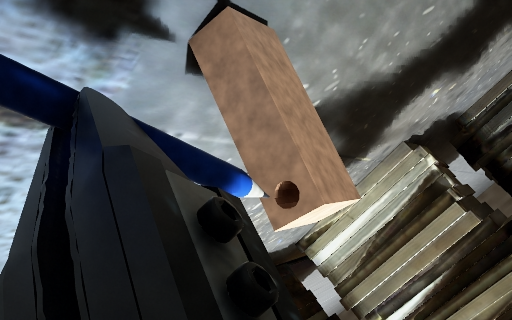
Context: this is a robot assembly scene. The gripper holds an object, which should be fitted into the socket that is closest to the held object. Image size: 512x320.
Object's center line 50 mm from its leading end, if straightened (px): x=137, y=210
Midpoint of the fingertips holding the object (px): x=83, y=106
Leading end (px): x=268, y=197
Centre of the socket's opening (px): x=286, y=194
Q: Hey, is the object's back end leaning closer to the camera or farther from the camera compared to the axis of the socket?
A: Farther
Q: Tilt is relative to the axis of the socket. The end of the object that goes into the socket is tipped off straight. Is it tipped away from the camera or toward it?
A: toward
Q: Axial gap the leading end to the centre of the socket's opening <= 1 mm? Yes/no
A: No
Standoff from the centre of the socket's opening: 10.6 mm
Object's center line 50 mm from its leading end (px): x=129, y=136
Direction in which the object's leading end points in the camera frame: [0.58, 0.30, 0.76]
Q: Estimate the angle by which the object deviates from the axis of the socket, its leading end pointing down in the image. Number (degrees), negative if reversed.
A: 17
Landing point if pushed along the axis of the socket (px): x=286, y=195
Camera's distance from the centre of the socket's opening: 14.2 cm
